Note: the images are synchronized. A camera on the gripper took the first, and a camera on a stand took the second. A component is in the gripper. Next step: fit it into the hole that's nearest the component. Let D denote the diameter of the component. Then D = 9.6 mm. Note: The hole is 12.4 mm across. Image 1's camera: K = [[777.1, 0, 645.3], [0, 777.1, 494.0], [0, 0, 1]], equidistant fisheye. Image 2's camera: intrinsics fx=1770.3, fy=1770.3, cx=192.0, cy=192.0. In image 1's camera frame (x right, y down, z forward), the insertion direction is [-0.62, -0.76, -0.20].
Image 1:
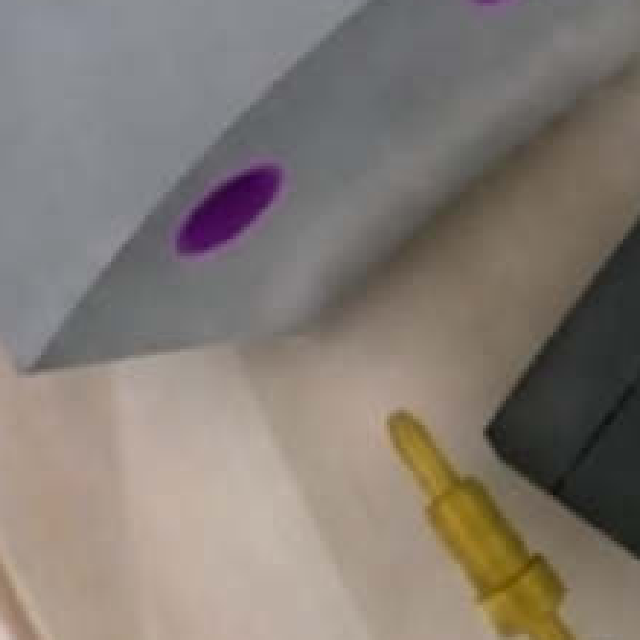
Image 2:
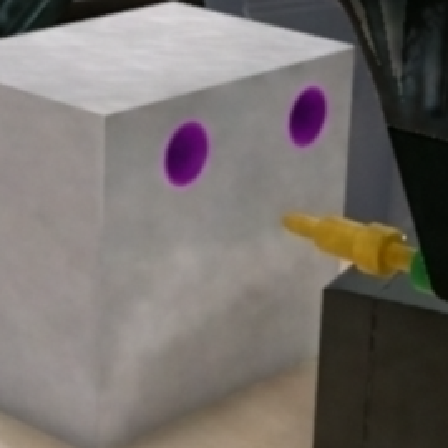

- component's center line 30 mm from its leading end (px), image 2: (399, 256)
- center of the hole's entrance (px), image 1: (230, 211)
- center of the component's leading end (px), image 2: (285, 220)
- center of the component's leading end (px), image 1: (393, 414)
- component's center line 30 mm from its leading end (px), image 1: (546, 630)
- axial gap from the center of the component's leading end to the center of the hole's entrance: 28.6 mm
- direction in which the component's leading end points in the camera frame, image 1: [-0.55, -0.82, -0.16]
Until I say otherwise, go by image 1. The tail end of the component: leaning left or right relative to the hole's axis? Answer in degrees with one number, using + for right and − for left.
-5
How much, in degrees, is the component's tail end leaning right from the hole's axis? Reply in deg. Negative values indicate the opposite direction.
-5
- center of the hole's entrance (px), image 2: (186, 154)
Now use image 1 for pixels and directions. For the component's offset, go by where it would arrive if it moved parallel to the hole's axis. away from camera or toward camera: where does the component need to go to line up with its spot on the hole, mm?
toward camera, 6.8 mm
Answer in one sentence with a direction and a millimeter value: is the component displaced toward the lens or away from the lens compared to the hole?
It is displaced 6.8 mm away from the lens.
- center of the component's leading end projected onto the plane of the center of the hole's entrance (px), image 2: (180, 185)
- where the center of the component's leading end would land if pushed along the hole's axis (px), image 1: (247, 226)
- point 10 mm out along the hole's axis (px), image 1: (280, 278)
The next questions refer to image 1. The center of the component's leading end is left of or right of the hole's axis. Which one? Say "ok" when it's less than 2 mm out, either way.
ok
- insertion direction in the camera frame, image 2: [-0.74, -0.25, 0.63]
